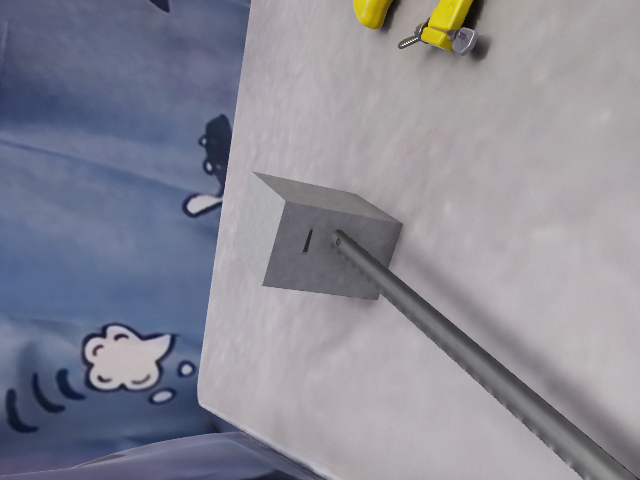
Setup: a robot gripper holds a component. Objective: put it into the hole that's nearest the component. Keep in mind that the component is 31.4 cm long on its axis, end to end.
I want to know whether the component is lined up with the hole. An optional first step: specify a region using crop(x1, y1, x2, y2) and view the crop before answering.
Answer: crop(270, 170, 370, 270)
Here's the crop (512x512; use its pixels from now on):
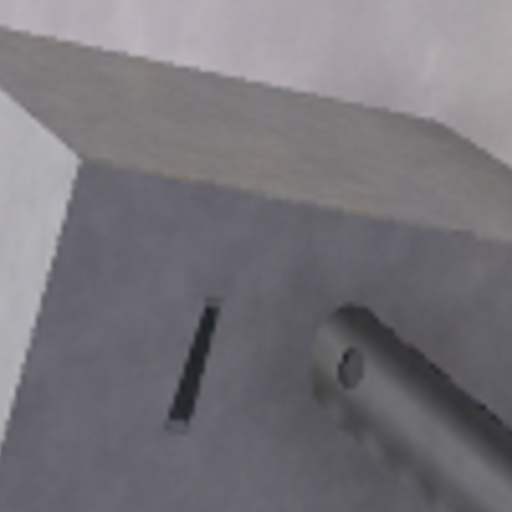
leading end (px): (319, 337)
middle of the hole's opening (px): (197, 365)
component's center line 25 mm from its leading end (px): (458, 459)
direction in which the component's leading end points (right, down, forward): [-0.46, -0.42, 0.79]
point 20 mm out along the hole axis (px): (276, 440)
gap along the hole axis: 13.8 mm
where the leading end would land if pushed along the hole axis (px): (263, 289)
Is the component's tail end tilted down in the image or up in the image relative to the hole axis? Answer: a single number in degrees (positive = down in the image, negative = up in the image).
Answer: 6
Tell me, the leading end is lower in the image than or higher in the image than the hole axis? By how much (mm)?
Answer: higher, 6.8 mm
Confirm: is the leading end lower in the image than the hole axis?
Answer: no
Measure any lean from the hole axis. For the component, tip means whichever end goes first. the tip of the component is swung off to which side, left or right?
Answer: left
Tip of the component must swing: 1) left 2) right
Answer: 2
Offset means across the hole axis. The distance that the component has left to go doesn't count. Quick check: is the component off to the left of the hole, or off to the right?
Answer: It's off to the right.
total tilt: 8°
